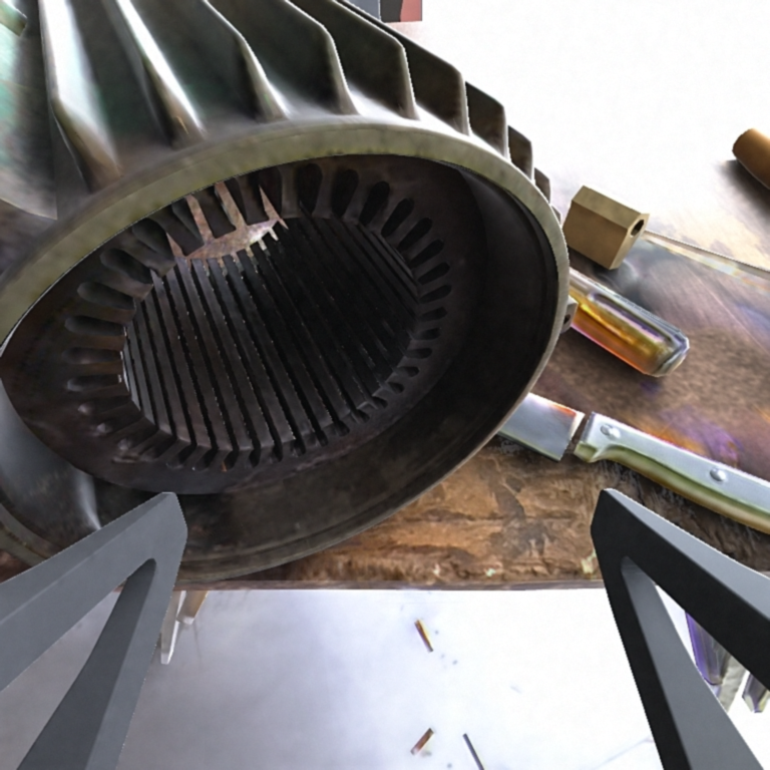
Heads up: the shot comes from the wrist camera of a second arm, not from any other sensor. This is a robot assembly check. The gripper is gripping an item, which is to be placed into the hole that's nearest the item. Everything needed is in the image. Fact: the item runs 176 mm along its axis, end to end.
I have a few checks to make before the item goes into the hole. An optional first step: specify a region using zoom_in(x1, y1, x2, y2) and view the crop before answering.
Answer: zoom_in(590, 170, 700, 280)
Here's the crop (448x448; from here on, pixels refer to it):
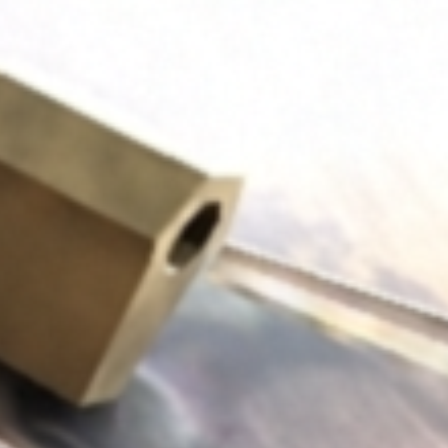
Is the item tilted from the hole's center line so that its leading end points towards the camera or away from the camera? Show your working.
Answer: Leading end at [217, 260]
20 mm back along its center line: [347, 312]
If it were straight, that would be at [334, 321]
The difference has a component of 6.1 px away from the camera
At about 2.19 px/mm, that's 6.1 / 2.19 = 2.8 mm
Its back end leans asin(2.8 / 20) = 8° that way, so its leading end points towards the camera
Answer: Towards
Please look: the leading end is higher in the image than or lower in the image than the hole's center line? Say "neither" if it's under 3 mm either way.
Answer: neither
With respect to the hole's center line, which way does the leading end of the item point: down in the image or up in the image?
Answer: Down
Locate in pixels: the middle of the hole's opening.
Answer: [193, 237]
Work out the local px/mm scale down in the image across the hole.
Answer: 7.6
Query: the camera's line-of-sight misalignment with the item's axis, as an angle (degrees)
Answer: 77
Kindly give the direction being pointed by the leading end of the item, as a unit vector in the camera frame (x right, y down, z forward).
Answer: [-0.70, -0.53, 0.48]
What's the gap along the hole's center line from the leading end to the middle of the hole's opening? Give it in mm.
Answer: 3.4 mm
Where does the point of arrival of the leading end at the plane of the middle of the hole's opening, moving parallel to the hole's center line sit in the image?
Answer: [197, 250]
